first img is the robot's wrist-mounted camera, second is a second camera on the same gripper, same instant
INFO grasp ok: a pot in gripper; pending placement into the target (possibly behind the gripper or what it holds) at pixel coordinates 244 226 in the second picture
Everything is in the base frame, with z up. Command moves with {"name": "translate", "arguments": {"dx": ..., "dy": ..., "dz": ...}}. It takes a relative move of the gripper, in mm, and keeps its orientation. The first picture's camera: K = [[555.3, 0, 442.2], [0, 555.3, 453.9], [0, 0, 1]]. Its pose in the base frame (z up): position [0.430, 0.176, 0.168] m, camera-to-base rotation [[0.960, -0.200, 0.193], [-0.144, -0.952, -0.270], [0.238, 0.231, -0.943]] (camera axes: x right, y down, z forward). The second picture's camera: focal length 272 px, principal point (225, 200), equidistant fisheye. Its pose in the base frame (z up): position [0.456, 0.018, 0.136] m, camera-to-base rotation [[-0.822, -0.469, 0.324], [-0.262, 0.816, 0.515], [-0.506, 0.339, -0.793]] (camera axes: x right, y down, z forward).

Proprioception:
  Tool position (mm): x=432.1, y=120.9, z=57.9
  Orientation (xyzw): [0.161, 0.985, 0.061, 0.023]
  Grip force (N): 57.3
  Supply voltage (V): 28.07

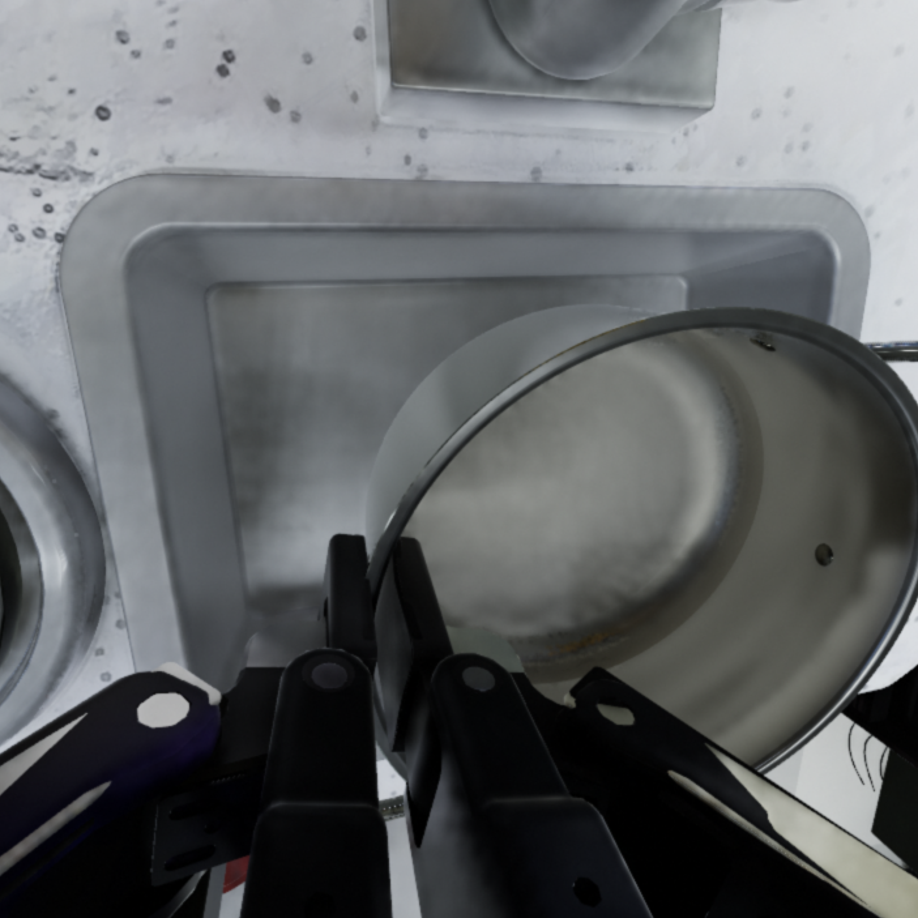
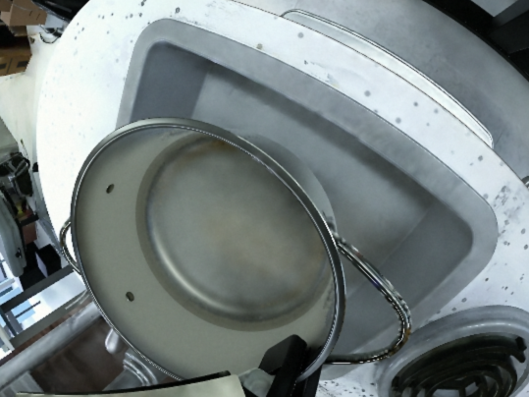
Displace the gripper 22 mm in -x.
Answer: {"name": "translate", "arguments": {"dx": -22.0, "dy": 0.0, "dz": 0.0}}
